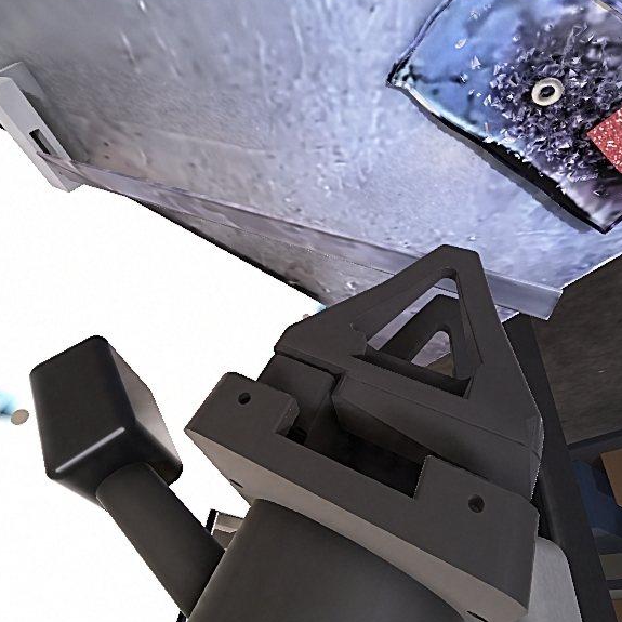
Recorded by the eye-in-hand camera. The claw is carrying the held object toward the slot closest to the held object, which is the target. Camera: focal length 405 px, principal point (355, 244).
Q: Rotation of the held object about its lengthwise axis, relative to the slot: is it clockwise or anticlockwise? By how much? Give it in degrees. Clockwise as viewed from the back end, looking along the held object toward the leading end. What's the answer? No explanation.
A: anticlockwise, 16°

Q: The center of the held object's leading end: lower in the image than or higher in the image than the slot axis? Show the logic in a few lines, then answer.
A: Leading end at (54, 166), slot at (50, 152)
Gap along the axis ≈ 10.2 mm
Pushed straight in, it lands at (47, 164)
Its miss has a component of 11.8 px toward the bottom of the picture
Scale that way ≈ 1.52 px/mm
Offset = 11.8 / 1.52 = 7.8 mm
Final answer: lower

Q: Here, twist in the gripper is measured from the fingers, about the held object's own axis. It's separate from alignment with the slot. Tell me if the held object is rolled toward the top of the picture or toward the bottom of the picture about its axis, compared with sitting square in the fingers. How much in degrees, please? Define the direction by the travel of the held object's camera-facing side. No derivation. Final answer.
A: down, 17°

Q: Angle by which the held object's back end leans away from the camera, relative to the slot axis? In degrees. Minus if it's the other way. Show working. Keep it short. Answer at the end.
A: If it were straight, the held object would be seen about 22° from end-on
It's seen about 31° from end-on
Its back end leans 31 - 22 = 9° further from the camera, so its leading end points nearer to the camera
Final answer: 9
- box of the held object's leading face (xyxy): [35, 151, 71, 180]
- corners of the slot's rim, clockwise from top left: (28, 132), (38, 128), (70, 170), (61, 175)
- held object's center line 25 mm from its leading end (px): (79, 173)
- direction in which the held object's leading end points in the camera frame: [-0.90, -0.24, 0.37]
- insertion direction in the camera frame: [-0.82, -0.25, 0.51]
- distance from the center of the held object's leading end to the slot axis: 7.8 mm
